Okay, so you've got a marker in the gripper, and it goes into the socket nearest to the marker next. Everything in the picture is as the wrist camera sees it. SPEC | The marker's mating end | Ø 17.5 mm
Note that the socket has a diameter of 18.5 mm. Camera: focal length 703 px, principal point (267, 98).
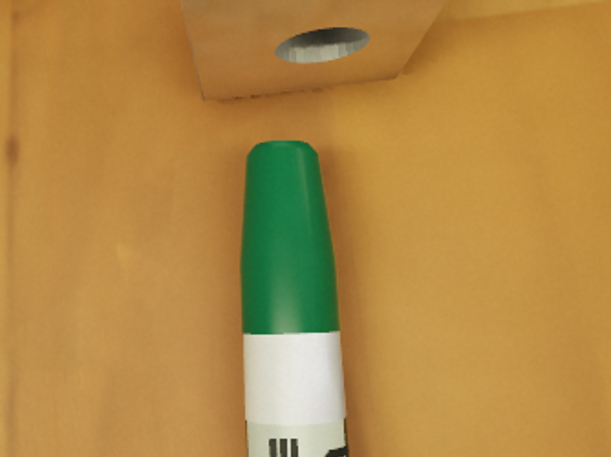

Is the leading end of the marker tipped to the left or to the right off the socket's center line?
Right
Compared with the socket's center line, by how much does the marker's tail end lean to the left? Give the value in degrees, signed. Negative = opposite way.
5.8
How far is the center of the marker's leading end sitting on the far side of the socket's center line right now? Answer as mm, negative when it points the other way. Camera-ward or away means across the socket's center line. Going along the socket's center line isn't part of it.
4.2
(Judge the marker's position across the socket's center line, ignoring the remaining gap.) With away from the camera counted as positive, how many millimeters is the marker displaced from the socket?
4.2 mm
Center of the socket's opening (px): (322, 46)
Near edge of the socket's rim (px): (321, 28)
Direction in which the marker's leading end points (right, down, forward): [-0.03, -0.96, 0.28]
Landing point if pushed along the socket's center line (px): (270, 61)
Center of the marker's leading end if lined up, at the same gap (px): (336, 133)
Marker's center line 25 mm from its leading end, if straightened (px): (300, 279)
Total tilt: 5.8°
